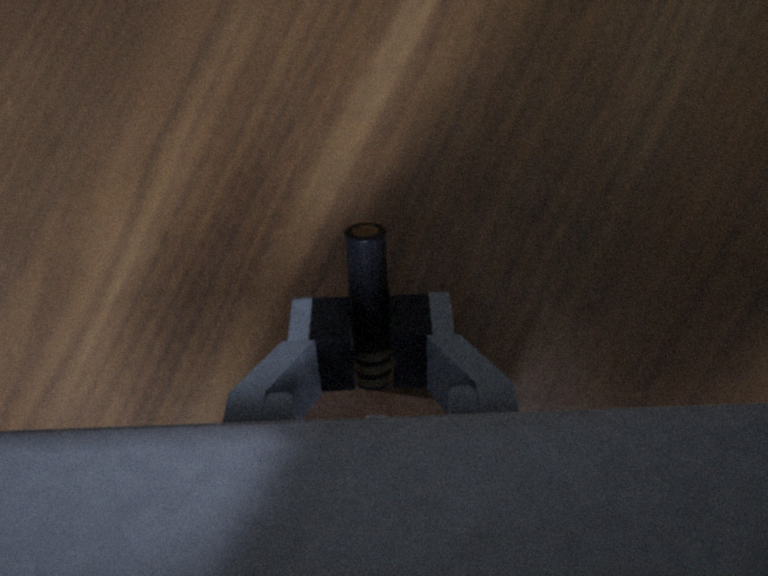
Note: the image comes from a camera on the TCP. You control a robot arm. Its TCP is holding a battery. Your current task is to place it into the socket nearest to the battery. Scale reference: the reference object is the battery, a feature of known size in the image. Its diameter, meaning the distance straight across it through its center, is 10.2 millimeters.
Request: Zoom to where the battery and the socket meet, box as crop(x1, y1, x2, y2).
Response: crop(240, 230, 480, 470)
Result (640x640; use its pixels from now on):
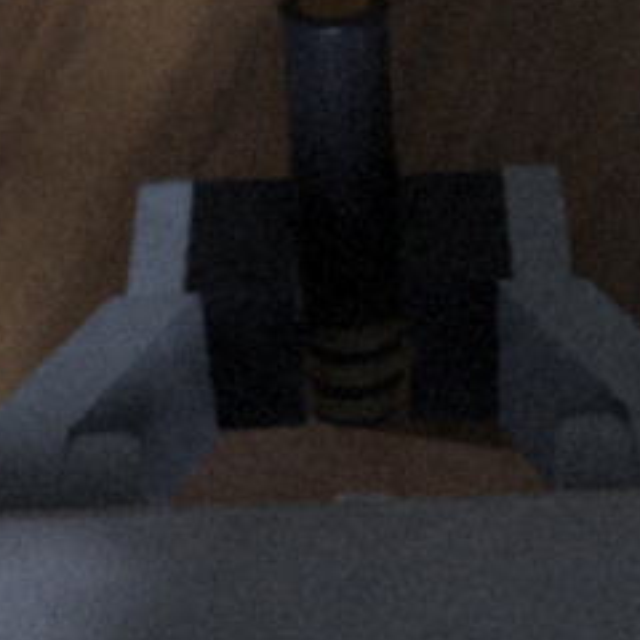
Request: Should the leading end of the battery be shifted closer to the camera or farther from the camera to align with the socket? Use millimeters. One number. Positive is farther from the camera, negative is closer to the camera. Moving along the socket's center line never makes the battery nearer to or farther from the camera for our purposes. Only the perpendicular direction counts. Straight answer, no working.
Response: -7.1
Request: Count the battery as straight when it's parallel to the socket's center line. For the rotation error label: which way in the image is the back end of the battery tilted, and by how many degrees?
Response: Right, 7°
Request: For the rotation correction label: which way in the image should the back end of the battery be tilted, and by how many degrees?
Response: Left, 7°
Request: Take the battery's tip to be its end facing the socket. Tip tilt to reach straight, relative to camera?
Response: 8° toward the camera.
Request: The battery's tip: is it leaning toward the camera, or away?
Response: away
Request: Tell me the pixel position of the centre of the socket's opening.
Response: [353, 523]
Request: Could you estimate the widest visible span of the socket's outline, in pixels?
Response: 113 px
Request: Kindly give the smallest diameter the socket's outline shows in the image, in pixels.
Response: 60 px
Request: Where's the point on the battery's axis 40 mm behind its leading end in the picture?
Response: [336, 47]
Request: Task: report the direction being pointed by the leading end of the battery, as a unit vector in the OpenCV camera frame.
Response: [0.04, 0.87, 0.50]
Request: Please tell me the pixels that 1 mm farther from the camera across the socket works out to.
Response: 5.5
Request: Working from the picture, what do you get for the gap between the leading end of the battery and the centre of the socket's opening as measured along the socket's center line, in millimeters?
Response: 8.6 mm
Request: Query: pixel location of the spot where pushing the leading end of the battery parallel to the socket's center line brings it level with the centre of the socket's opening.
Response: [372, 480]
